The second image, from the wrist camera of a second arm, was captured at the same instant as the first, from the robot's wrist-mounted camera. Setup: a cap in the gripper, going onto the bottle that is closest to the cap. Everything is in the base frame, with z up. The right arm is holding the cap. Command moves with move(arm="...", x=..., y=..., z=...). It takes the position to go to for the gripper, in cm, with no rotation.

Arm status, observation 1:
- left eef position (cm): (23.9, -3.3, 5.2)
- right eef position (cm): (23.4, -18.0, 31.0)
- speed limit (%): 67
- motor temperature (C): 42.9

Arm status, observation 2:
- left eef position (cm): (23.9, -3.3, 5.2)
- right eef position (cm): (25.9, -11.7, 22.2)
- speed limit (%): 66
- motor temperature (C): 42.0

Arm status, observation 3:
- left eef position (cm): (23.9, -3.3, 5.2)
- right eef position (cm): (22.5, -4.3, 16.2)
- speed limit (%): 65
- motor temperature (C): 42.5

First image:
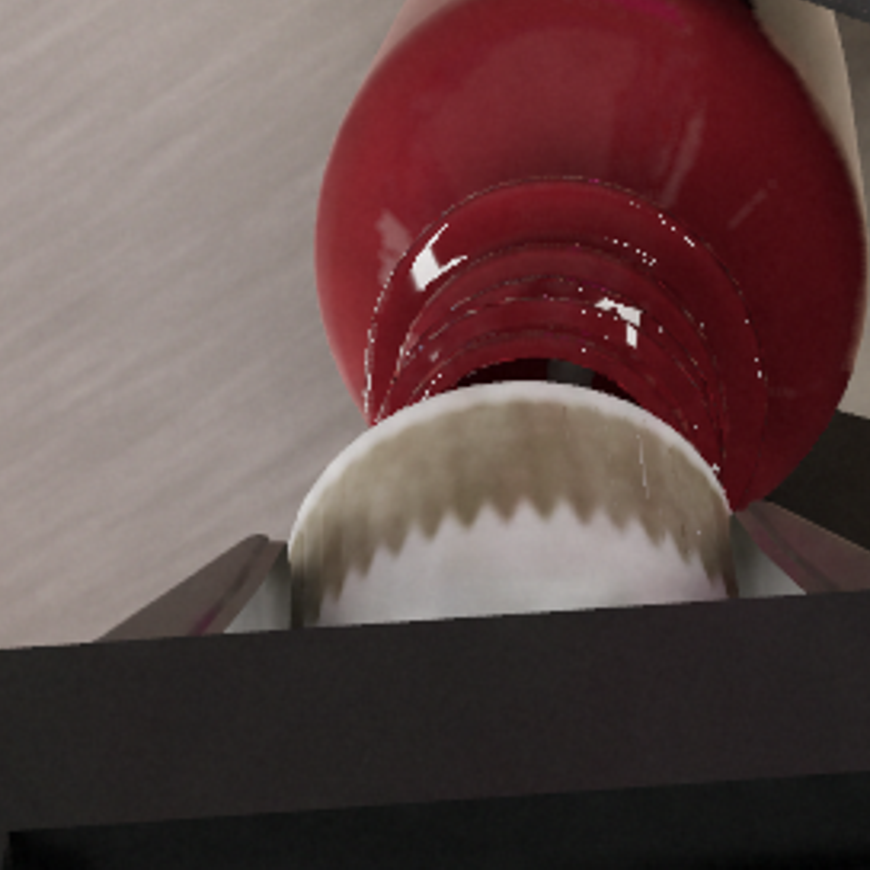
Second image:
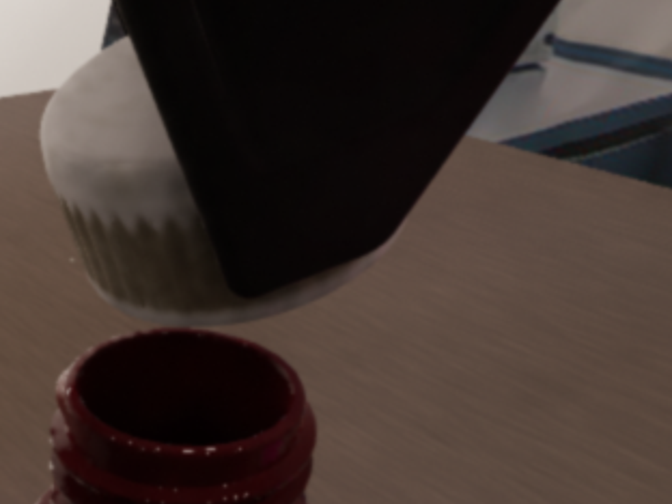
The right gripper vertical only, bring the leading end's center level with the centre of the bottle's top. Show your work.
Now at (22.5, -4.3, 16.2)
Move by (0.0, 0.0, -1.7)
x: 22.5 + 0.0 = 22.5
y: -4.3 + 0.0 = -4.3
z: 16.2 - 1.7 = 14.5
Answer: move(arm="right", x=22.5, y=-4.3, z=14.5)
